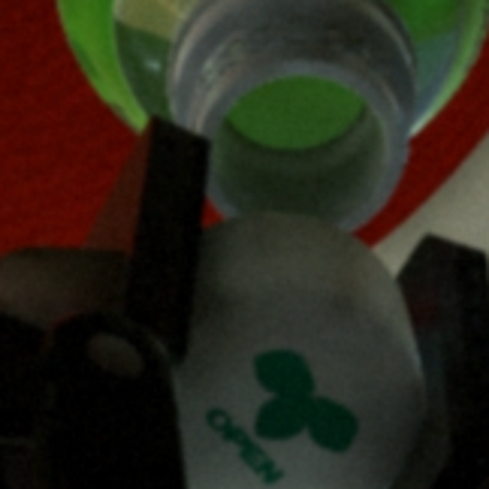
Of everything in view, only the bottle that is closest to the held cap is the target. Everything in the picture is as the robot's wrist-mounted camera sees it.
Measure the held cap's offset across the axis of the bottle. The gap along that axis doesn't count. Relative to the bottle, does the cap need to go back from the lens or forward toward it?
Forward toward the lens, 4 mm.
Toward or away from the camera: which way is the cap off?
Away from the camera
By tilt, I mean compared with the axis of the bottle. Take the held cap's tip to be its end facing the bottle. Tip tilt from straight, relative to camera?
3.0° away from the camera.
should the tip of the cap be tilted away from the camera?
no
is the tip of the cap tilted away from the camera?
yes
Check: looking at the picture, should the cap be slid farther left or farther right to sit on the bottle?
Farther right
